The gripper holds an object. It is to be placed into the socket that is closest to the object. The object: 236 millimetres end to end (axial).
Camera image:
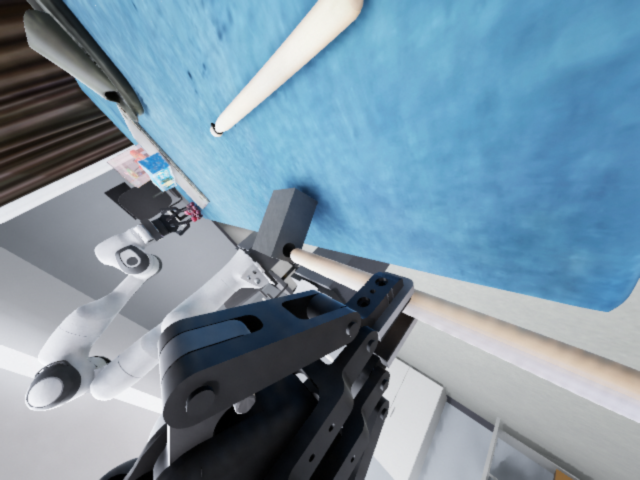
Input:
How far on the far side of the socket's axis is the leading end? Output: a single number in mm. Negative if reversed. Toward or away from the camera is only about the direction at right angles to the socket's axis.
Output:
+4.6

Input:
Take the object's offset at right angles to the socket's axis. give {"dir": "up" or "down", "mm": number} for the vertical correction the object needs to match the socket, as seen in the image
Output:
{"dir": "up", "mm": 2.3}

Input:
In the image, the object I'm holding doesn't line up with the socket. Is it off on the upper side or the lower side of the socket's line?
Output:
lower

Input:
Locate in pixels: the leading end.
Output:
x=294, y=254

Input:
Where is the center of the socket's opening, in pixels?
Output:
x=289, y=250

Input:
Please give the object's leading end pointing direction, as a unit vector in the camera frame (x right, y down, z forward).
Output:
[-0.63, -0.16, 0.76]

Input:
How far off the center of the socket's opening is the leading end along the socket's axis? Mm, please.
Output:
5.2 mm
